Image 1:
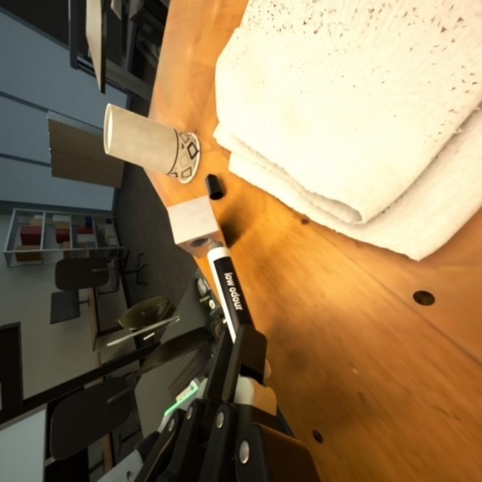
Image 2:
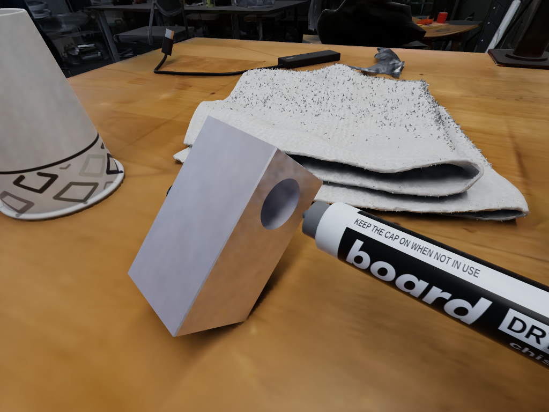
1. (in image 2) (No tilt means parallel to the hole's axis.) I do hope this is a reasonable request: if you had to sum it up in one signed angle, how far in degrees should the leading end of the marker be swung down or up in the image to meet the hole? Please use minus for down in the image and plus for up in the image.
+6°
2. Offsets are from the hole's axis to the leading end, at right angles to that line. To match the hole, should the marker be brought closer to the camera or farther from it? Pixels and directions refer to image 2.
Closer
